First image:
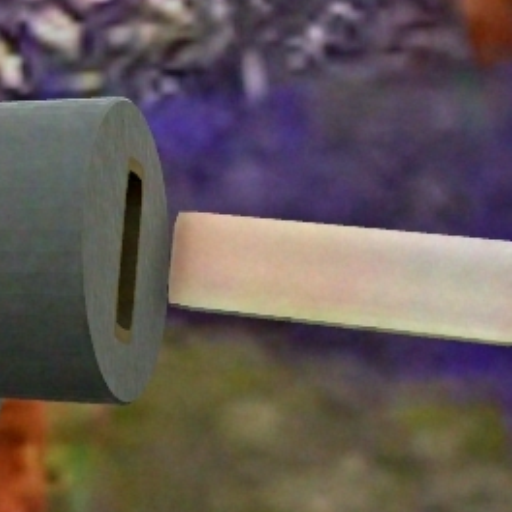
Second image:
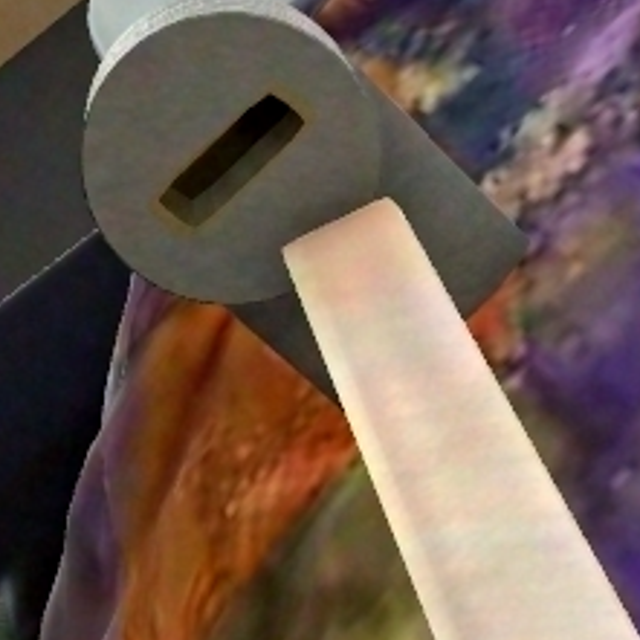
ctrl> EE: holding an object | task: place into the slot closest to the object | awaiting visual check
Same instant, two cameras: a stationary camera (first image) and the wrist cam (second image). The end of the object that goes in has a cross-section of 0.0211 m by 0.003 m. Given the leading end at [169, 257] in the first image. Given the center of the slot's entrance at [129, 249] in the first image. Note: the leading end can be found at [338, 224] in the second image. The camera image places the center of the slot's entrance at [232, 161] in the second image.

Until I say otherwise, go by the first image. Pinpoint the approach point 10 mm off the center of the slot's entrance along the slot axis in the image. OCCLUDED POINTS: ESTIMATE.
[190, 249]
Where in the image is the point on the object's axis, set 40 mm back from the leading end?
[409, 282]
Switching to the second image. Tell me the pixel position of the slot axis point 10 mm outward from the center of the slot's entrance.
[234, 172]
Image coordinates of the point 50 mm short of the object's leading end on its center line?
[397, 349]
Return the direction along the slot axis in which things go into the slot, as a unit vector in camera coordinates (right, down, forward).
[-0.16, -0.21, 0.97]
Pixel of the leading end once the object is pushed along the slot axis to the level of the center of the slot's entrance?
[338, 223]
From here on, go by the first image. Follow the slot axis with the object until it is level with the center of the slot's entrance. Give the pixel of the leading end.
[163, 257]
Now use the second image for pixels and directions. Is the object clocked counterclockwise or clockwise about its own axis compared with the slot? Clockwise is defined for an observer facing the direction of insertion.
Clockwise
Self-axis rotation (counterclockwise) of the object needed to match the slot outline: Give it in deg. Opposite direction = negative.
20
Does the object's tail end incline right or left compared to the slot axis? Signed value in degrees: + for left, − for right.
-5
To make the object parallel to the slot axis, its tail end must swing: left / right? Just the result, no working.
Left
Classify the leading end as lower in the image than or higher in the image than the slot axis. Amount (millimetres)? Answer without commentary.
Lower, 11.3 mm
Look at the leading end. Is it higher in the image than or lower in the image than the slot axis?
Lower
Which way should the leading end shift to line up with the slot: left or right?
Left
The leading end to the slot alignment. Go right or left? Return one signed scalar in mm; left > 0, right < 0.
17.6
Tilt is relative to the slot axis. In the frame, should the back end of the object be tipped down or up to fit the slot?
up
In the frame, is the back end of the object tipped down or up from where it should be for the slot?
down
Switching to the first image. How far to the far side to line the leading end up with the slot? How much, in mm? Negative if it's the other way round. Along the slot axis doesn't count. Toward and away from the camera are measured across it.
-20.9
